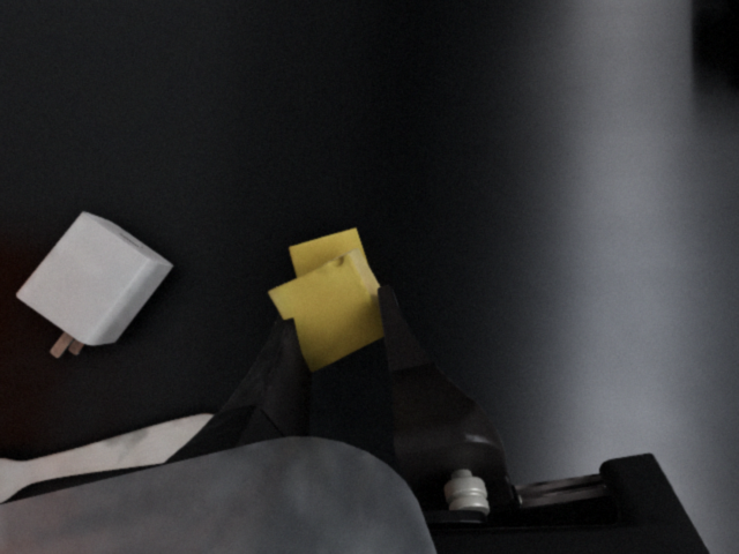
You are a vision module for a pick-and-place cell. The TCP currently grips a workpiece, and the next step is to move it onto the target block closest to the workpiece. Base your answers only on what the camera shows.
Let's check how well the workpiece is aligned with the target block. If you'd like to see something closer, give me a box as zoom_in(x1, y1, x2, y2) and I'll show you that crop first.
zoom_in(170, 190, 430, 450)
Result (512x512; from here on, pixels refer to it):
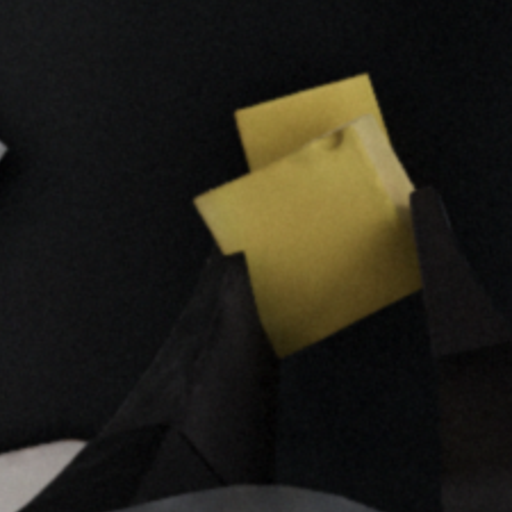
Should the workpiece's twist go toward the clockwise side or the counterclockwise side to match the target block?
clockwise
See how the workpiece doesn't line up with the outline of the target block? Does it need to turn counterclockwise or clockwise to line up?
clockwise
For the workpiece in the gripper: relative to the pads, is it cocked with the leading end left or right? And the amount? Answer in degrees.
0°
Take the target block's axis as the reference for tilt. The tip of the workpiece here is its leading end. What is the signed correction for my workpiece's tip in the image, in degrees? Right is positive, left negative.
-9°
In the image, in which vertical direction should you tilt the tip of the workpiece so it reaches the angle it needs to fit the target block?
Down
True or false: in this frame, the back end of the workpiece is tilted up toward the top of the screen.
False
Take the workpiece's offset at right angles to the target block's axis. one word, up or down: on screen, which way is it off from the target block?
down
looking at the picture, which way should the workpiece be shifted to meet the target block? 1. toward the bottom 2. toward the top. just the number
2
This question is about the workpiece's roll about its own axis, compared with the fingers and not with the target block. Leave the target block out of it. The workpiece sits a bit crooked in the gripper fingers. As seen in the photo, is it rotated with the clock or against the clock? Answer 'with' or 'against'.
against
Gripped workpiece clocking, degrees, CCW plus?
+14°
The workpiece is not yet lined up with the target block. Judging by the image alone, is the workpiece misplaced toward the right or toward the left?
Toward the right
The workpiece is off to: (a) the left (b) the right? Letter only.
b
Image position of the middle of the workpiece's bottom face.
(344, 211)
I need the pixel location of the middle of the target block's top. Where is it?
(320, 158)
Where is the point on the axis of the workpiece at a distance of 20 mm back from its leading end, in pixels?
(327, 229)
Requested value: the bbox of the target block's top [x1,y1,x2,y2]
[232, 72, 408, 246]
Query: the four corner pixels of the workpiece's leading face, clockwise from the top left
(245, 180), (372, 110), (444, 243), (317, 308)
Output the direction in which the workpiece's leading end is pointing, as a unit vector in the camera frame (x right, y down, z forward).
[0.11, -0.12, 0.99]
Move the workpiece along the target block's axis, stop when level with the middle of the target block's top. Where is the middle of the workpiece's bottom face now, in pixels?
(344, 213)
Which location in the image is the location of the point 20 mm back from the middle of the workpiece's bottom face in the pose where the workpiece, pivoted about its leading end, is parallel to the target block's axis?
(342, 208)
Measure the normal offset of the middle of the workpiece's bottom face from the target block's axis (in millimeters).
14.5
